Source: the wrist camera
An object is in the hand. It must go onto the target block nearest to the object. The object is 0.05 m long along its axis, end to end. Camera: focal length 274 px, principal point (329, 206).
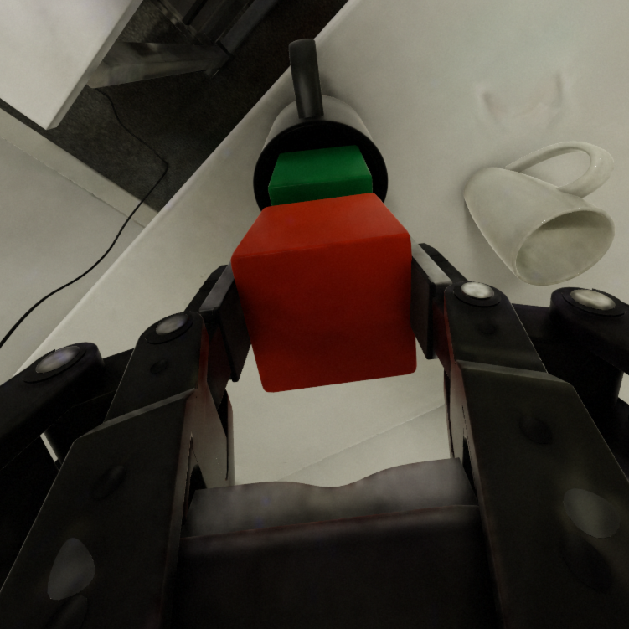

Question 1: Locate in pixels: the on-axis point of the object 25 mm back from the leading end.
(328, 277)
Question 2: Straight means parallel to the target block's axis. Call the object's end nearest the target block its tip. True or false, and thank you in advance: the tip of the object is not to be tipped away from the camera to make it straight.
True
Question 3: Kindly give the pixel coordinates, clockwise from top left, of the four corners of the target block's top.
(266, 187), (372, 175), (374, 257), (285, 267)
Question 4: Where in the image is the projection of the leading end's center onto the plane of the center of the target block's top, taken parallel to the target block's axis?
(325, 230)
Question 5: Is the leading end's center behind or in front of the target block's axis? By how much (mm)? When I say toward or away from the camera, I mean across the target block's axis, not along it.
3 mm behind
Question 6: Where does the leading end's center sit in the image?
(326, 249)
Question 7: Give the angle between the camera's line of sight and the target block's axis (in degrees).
34
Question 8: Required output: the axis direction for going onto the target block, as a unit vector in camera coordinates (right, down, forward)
[-0.05, -0.50, 0.87]
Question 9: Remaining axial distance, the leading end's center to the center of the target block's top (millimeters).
15 mm
